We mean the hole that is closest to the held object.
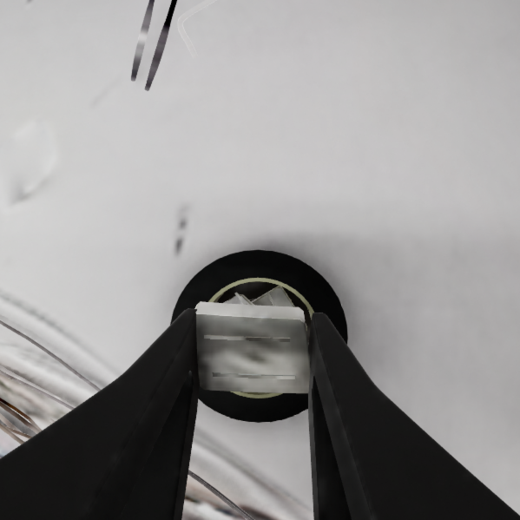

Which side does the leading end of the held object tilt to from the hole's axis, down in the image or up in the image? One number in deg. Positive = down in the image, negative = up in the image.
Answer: -14.3
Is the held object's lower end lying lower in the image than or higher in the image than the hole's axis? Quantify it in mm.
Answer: 5.2 mm higher
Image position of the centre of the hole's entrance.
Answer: (258, 339)
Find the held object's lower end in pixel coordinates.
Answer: (255, 341)
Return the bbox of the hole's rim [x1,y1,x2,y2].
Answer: [200, 281, 316, 394]
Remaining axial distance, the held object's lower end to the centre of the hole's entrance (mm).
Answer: Unclear when looking along the axis: probably 21 to 36 mm. A look from the side would settle it.
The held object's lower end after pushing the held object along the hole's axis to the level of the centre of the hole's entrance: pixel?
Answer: (259, 323)
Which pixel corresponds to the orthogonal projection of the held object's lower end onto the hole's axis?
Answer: (253, 361)
